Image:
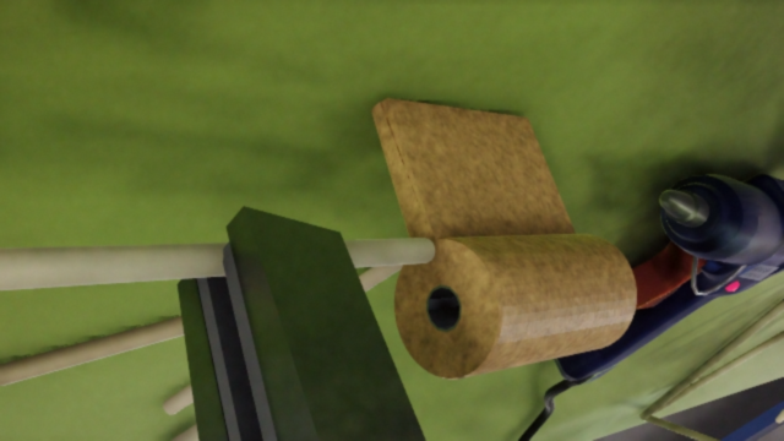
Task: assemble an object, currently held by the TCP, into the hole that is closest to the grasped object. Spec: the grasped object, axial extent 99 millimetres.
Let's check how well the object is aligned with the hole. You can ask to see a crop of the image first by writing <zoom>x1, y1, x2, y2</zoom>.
<zoom>270, 100, 540, 370</zoom>
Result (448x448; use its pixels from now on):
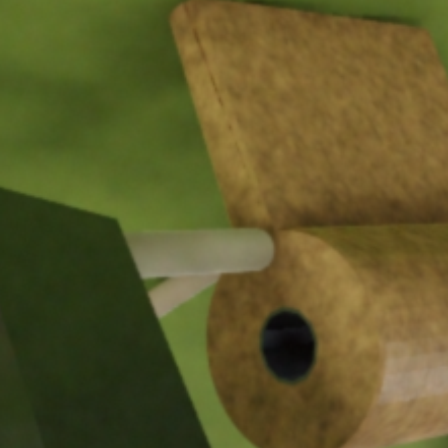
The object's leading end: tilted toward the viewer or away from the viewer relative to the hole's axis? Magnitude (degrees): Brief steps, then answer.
If it were straight, the object would be seen about 43° from end-on
It's seen about 36° from end-on
Its tail end leans 43 - 36 = 7° toward the viewer, so its leading end points away from the viewer
=> 7° away
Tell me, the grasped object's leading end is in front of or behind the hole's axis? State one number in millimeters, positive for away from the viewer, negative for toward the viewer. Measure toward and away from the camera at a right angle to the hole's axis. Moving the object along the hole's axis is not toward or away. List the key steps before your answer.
Leading end at (260, 249), hole at (287, 345)
Gap along the axis ≈ 1.7 mm
Pushed straight in, it lands at (271, 248)
Its miss has a component of 7.8 px away from the viewer
Scale that way ≈ 7.38 px/mm
Offset = 7.8 / 7.38 = 1.1 mm
=> 1.1
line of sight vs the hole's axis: 42°
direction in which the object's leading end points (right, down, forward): [0.62, 0.00, 0.78]
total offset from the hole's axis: 9.9 mm
